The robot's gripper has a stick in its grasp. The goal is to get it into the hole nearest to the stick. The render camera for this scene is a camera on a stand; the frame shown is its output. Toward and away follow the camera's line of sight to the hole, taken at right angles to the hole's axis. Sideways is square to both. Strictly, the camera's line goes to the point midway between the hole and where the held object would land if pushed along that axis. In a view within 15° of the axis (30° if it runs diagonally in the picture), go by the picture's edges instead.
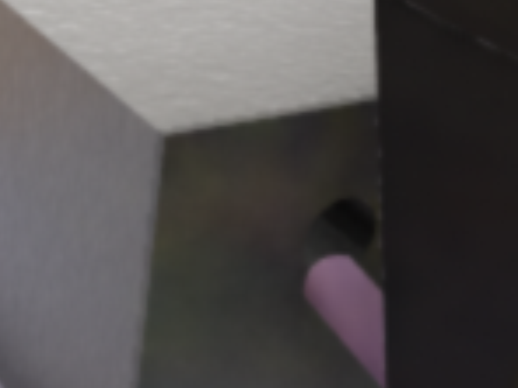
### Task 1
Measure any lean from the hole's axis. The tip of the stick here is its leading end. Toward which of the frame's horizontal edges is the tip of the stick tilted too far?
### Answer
Toward the top edge
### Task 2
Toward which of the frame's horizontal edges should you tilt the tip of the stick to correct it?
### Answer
Toward the bottom edge
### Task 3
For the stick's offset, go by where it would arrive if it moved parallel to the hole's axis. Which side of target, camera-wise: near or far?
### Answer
Near.
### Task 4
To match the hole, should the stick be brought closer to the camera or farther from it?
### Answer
Farther
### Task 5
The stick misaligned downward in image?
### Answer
Yes
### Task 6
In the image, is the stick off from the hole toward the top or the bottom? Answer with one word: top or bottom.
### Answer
bottom
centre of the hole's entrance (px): (340, 237)
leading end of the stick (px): (325, 274)
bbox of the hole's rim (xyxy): [302, 198, 376, 275]
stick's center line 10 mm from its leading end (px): (383, 340)
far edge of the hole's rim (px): (362, 256)
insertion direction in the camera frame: [-0.48, -0.43, 0.76]
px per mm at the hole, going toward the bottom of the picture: 10.5
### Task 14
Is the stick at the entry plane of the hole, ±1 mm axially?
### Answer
no
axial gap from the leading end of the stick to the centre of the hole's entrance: 0.44 cm
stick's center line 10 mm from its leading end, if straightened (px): (390, 329)
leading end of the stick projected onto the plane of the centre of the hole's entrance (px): (298, 252)
